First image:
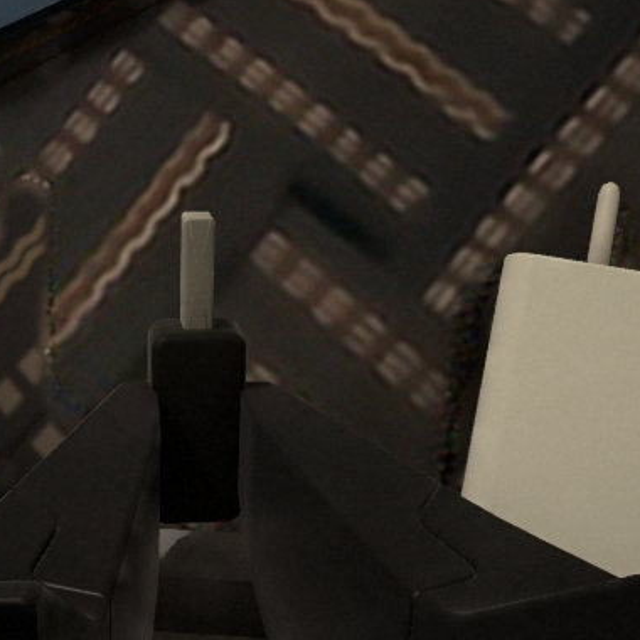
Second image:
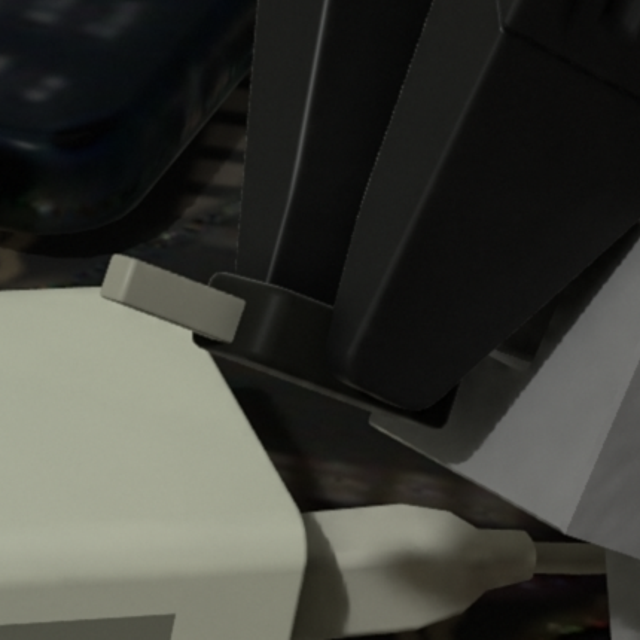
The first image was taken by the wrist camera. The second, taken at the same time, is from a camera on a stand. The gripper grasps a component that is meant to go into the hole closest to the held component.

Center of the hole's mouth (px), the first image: (212, 605)
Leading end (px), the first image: (193, 511)
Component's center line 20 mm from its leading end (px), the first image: (196, 357)
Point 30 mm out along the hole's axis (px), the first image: (219, 353)
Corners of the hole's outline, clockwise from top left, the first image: (152, 575), (273, 582), (279, 639), (145, 630)
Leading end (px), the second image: (428, 388)
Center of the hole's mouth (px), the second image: (504, 299)
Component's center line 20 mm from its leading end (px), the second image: (263, 326)
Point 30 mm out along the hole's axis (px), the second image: (255, 208)
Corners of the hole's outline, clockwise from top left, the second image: (482, 224), (572, 270), (527, 375), (438, 328)
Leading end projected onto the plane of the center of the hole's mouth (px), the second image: (478, 406)
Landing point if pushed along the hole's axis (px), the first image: (192, 556)
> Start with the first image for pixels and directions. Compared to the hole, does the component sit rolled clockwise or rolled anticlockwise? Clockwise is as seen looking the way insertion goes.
Anticlockwise
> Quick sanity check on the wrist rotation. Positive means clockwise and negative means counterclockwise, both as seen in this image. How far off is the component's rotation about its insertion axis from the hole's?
-8.4°
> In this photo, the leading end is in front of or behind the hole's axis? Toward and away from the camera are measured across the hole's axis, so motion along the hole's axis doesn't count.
Behind
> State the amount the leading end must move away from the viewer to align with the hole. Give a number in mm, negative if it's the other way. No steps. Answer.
-9.7
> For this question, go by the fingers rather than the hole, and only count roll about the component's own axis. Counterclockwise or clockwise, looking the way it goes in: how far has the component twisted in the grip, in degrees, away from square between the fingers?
counterclockwise, 2.2 degrees
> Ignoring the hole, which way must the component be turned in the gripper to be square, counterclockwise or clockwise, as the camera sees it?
It must be turned clockwise in the gripper.
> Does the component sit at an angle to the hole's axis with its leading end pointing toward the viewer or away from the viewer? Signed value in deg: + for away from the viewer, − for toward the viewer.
+1.1
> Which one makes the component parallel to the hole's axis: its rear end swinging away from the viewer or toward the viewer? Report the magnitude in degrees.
1.1° away
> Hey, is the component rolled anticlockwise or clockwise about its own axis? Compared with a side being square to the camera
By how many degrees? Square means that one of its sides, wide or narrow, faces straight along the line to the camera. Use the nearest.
7.3° anticlockwise
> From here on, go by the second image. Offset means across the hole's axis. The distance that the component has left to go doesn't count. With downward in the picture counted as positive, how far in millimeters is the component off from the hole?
+9.9 mm
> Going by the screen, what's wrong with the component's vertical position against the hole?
It's low
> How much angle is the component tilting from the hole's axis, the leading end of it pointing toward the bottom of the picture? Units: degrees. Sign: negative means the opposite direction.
+1.0
